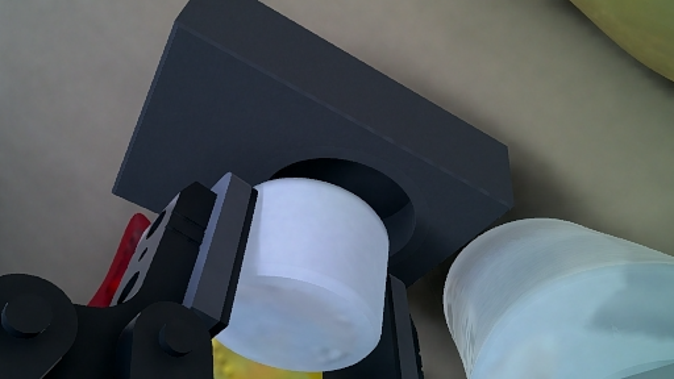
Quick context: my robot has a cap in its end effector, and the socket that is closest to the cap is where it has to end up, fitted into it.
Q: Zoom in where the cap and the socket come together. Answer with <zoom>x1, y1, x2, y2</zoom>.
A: <zoom>130, 20, 450, 340</zoom>
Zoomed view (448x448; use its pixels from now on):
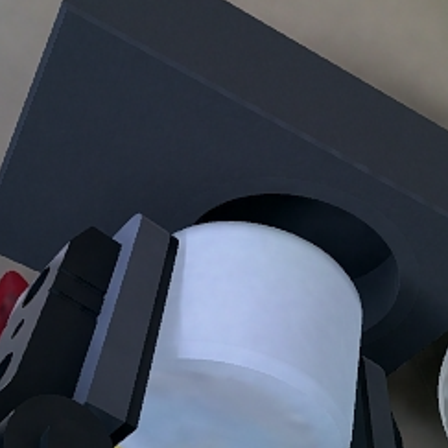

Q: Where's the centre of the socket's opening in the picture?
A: x=288, y=276

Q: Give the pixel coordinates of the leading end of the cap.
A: x=249, y=300

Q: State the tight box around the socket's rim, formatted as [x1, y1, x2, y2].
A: [180, 193, 399, 344]

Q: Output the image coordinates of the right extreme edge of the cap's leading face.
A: x=360, y=324

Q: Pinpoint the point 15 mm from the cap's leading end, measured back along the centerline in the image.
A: x=231, y=375

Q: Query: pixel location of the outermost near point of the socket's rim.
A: x=307, y=196

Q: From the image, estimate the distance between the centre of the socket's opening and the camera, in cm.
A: 13.3 cm

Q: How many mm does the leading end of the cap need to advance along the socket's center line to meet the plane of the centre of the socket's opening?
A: 8.8 mm

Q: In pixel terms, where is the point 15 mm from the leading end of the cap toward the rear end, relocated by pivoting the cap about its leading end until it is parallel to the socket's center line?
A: x=231, y=375

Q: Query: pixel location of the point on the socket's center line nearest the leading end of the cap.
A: x=280, y=315

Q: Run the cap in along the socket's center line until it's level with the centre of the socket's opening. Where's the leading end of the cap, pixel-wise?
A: x=258, y=261

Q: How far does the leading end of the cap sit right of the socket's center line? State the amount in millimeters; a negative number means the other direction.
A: -5.6

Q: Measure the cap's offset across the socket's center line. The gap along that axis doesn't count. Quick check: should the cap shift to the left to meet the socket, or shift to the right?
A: It should shift to the right.

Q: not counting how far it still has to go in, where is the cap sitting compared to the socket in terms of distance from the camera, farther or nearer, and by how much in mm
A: nearer, 2.1 mm

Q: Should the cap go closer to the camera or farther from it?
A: Farther

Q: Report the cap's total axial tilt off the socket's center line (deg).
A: 0
